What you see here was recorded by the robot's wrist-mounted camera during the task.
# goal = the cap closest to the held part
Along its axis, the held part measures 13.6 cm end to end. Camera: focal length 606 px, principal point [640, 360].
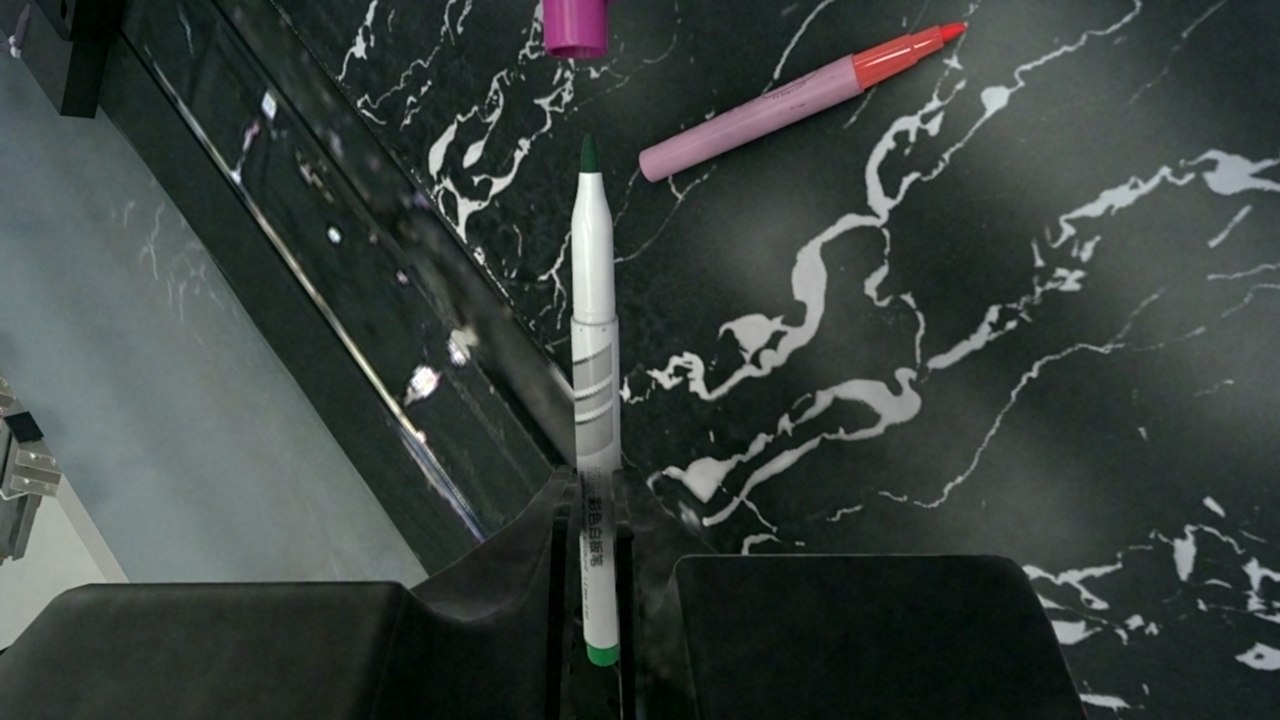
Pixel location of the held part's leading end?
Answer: [589, 133]
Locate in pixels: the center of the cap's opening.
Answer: [576, 52]
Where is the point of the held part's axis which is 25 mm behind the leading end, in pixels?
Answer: [593, 265]
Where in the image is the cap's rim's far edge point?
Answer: [577, 57]
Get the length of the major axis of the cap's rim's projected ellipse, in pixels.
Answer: 54
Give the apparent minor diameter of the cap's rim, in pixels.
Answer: 12
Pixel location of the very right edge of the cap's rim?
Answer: [603, 52]
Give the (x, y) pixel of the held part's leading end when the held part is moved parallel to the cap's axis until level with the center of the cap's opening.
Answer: [587, 57]
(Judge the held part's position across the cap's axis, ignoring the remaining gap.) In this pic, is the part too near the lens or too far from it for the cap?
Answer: Too far
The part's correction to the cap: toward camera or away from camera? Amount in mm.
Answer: Toward camera, 4.0 mm.
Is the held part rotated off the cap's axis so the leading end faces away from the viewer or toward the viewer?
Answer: toward
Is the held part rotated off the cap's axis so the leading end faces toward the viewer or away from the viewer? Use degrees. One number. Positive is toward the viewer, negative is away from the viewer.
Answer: +9
